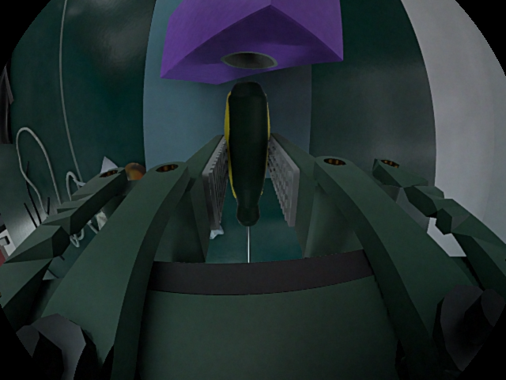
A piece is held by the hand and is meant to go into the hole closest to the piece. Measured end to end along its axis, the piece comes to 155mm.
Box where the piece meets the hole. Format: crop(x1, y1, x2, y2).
crop(170, 20, 400, 250)
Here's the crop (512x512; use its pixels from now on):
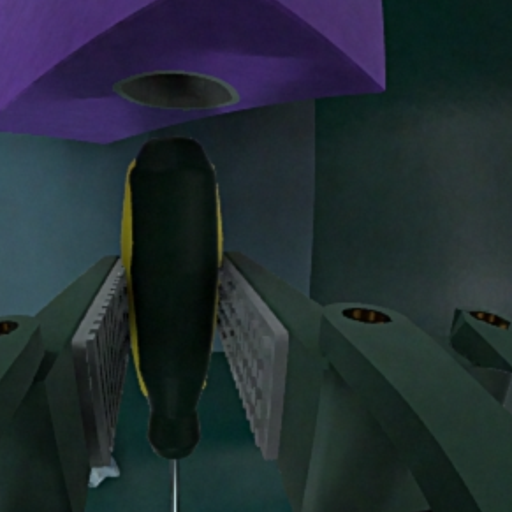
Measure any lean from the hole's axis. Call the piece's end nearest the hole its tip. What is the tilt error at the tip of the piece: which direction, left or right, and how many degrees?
Left, 3°
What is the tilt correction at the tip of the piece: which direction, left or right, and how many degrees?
Right, 3°
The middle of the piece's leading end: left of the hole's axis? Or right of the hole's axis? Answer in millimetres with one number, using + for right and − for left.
-0.5
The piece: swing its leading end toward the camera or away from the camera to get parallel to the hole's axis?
Away
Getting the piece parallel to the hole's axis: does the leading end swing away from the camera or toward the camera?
Away
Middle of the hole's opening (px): (176, 92)
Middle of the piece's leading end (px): (171, 136)
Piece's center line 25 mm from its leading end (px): (171, 229)
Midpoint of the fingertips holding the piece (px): (172, 294)
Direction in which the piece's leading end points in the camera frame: [0.00, -0.92, -0.40]
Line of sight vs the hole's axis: 70°
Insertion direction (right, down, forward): [0.06, -0.95, -0.31]
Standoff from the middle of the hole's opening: 12.5 mm
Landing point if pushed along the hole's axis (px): (174, 93)
